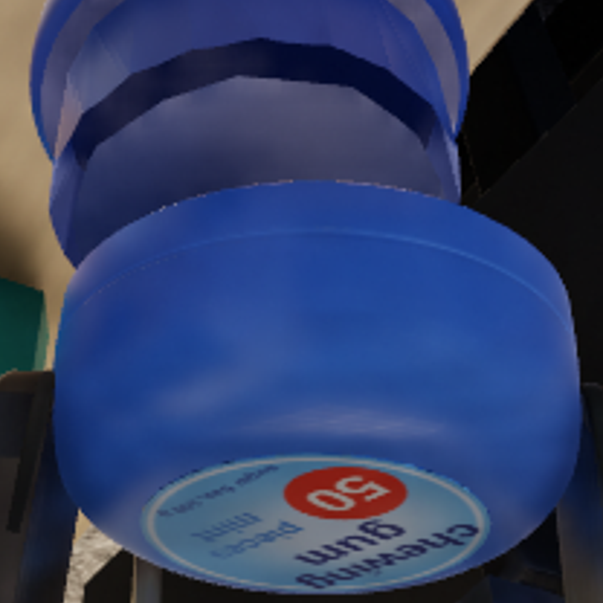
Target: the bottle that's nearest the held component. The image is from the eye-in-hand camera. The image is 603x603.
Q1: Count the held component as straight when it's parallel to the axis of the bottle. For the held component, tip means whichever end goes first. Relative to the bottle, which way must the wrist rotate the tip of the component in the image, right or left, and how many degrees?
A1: Left, 5 degrees

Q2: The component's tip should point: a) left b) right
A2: a

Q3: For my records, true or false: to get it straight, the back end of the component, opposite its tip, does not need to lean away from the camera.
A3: True

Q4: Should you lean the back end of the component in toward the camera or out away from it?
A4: toward

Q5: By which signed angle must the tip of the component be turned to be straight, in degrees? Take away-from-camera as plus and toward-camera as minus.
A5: +12°

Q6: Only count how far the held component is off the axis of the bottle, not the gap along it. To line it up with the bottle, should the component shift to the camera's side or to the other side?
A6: the camera's side

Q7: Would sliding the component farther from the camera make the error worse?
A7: Yes

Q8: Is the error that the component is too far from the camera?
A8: Yes

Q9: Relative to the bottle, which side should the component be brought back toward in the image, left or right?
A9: Left

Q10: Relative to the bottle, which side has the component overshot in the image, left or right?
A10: Right

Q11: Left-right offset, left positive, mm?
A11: -5.5 mm
